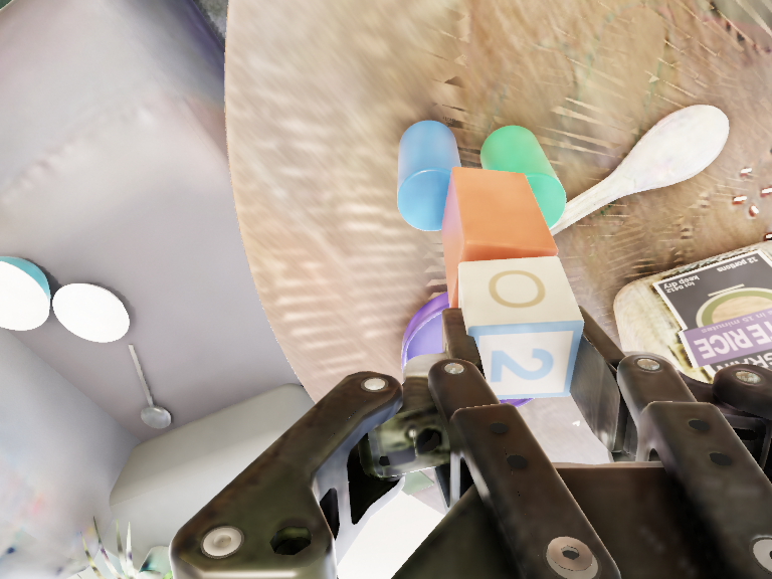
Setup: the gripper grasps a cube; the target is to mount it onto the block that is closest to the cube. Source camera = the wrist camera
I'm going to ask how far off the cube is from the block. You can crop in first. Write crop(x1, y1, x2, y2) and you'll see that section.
crop(410, 140, 640, 370)
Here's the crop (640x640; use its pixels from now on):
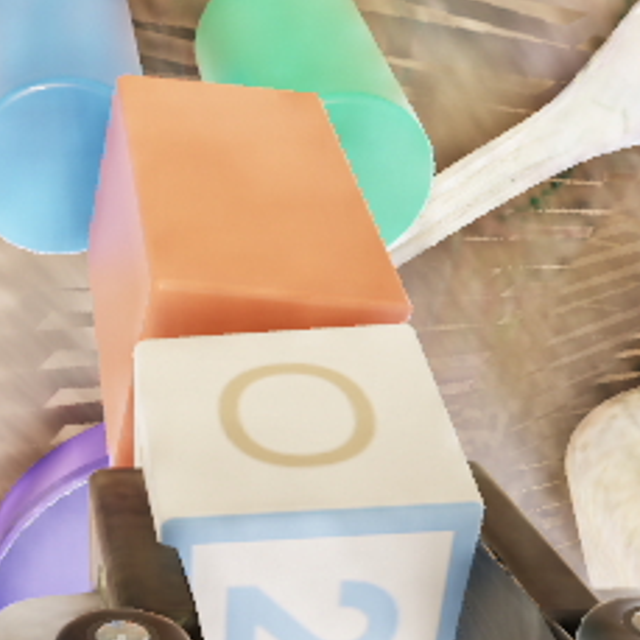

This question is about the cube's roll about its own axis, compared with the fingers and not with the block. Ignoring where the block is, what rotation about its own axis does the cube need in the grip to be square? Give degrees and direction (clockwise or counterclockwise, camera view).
2.8° clockwise

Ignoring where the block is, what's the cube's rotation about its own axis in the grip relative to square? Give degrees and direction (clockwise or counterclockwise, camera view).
2.8° counterclockwise

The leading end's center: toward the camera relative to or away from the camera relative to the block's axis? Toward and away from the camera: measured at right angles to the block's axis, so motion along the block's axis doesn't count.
away

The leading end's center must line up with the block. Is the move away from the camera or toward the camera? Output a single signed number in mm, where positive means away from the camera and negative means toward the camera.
-2.9

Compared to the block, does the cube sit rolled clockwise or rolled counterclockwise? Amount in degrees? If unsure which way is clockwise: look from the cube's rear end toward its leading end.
counterclockwise, 10.6°

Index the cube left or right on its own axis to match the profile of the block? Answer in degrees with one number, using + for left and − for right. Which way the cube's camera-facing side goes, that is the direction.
-10.6

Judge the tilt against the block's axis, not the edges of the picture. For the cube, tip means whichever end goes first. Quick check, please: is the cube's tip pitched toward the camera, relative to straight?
Yes

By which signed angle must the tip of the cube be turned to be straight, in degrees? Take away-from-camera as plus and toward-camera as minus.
+3.1°
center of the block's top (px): (256, 402)
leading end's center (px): (265, 433)
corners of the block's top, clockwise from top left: (152, 280), (417, 306), (349, 512), (109, 490)
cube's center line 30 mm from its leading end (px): (312, 622)
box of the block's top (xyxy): [109, 280, 417, 512]
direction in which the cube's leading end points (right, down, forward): [0.02, -0.62, 0.78]
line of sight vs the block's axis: 36.2°
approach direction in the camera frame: [0.03, -0.58, 0.81]
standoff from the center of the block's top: 2.4 mm
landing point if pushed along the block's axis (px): (262, 421)
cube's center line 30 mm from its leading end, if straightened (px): (310, 611)
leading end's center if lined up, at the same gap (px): (259, 414)
